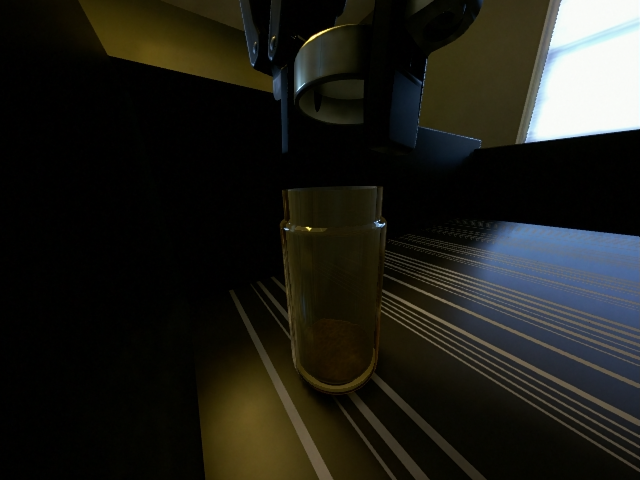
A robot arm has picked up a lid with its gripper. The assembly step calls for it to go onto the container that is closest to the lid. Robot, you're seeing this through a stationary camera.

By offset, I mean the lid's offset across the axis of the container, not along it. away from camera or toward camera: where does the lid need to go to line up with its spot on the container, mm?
toward camera, 12.1 mm
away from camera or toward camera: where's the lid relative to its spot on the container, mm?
away from camera, 12.1 mm
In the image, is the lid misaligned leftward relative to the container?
No
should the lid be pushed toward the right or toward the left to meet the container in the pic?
toward the left
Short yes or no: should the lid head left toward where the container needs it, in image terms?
Yes
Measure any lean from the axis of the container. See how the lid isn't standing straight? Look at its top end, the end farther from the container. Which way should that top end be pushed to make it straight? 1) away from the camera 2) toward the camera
2
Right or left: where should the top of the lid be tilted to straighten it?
left
